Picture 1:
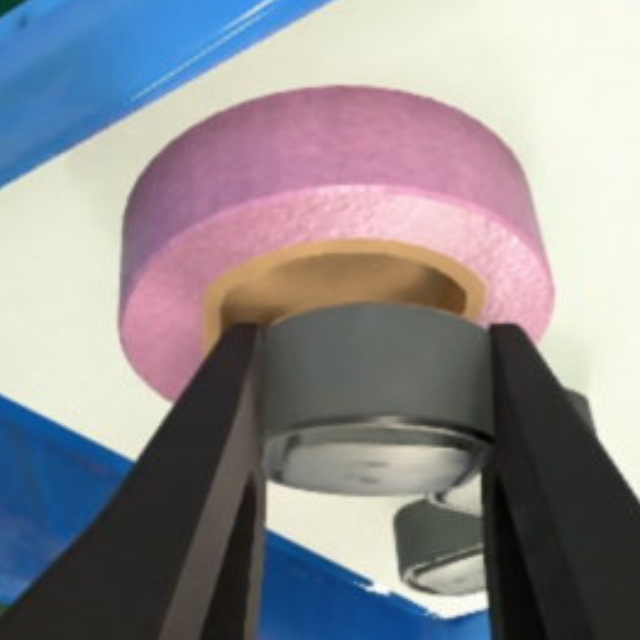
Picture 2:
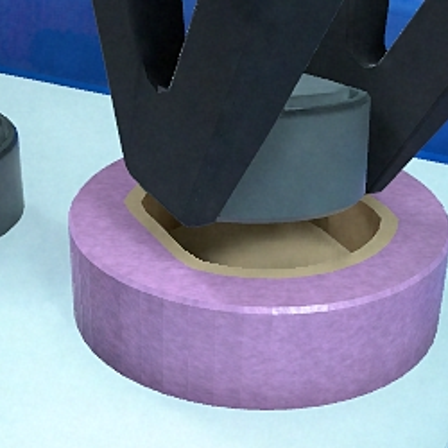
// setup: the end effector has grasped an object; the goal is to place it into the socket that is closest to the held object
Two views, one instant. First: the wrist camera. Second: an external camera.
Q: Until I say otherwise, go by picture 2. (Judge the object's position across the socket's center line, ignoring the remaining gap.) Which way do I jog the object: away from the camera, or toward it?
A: away
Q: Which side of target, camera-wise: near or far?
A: Near.
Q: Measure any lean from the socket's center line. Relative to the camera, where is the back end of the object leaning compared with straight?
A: Away from the camera
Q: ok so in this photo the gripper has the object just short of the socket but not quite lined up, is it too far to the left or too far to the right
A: too far to the left
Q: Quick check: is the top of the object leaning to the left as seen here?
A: Yes.
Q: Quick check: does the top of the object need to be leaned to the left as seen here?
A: No.
